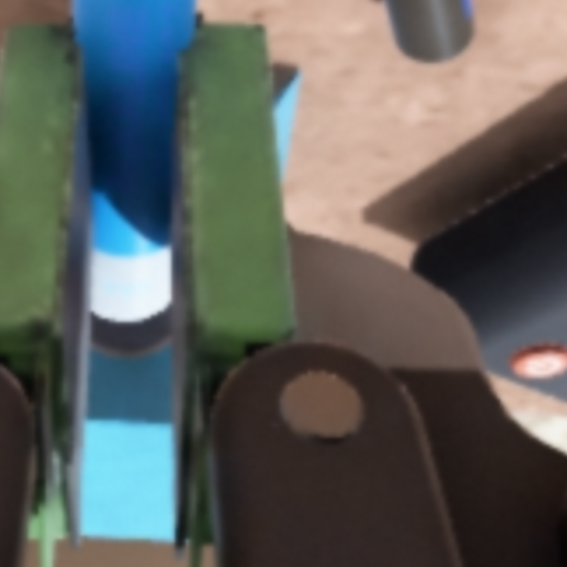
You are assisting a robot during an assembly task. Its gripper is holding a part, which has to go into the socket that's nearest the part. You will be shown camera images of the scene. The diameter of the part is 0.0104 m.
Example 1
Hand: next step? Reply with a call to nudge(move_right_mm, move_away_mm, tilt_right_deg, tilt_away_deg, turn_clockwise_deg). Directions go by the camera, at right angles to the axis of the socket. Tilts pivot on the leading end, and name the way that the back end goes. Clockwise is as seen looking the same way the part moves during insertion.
nudge(0.2, 9.1, -2, -14, 0)
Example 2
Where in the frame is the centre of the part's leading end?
(125, 285)
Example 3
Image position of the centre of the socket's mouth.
(128, 296)
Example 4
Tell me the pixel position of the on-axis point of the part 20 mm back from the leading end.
(130, 131)
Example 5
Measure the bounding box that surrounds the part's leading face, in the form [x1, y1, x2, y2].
[74, 248, 176, 324]
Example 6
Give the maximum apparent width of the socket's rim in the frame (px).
119 px
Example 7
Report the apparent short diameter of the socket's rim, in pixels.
106 px
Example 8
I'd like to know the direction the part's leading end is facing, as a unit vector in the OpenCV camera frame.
[-0.05, 0.82, 0.57]
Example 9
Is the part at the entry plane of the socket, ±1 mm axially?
no
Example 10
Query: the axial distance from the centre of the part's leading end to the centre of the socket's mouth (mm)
18.7 mm
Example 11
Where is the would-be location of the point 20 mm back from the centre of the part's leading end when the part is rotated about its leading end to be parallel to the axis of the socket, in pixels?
(124, 170)
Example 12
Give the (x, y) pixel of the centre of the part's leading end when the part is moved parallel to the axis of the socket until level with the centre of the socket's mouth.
(126, 367)
